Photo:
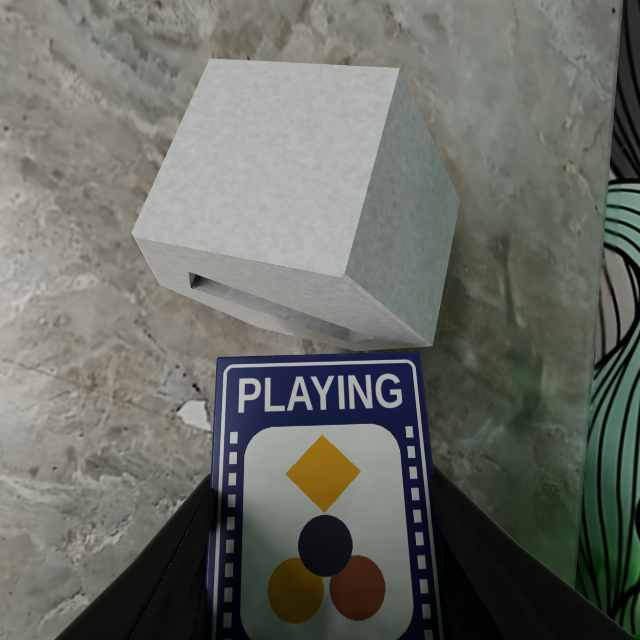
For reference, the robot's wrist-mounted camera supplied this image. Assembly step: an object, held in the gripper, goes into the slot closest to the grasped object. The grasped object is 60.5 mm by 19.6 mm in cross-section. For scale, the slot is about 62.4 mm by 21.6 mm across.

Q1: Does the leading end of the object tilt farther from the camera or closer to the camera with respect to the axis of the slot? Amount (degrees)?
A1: farther, 3°

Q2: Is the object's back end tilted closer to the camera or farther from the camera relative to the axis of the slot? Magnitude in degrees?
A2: closer, 3°

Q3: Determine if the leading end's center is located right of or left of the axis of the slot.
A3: right

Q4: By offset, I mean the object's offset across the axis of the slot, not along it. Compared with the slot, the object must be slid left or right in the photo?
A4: Left

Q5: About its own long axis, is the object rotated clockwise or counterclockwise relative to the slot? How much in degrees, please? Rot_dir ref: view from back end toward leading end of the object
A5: counterclockwise, 21°

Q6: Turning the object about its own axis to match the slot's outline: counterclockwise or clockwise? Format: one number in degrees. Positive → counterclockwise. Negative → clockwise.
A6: -21

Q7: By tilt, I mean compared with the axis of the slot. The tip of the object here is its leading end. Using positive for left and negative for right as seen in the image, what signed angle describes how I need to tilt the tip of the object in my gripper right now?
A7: -17°

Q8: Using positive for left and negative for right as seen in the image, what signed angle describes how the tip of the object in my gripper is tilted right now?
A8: 17°
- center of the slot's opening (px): (282, 313)
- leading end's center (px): (319, 357)
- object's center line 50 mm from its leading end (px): (324, 533)
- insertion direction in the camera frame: [0.26, -0.94, 0.22]
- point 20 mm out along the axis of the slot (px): (264, 369)
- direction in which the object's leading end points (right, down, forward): [-0.03, -0.97, 0.25]
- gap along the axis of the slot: 12 mm
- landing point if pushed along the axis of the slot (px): (328, 323)
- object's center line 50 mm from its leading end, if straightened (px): (273, 525)
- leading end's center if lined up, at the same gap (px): (271, 346)
